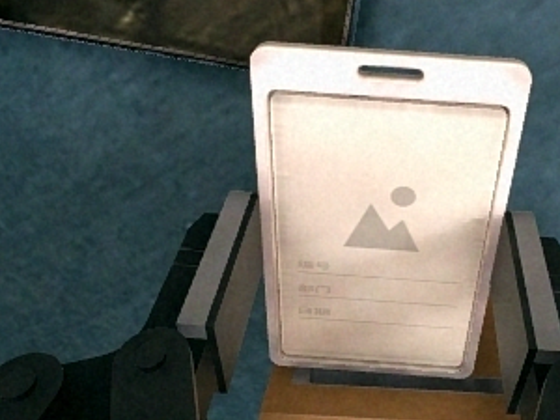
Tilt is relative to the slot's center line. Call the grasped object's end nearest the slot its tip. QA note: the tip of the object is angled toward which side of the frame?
Left

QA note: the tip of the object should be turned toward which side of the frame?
Right

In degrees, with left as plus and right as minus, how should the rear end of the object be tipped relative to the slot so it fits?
+1.6°

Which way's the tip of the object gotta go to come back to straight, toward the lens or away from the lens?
Toward

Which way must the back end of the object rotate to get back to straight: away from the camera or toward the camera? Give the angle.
Away from the camera, 9.1°

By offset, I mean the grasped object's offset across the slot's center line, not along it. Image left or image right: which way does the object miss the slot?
Image left

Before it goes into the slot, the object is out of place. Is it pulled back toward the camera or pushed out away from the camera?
Pushed out
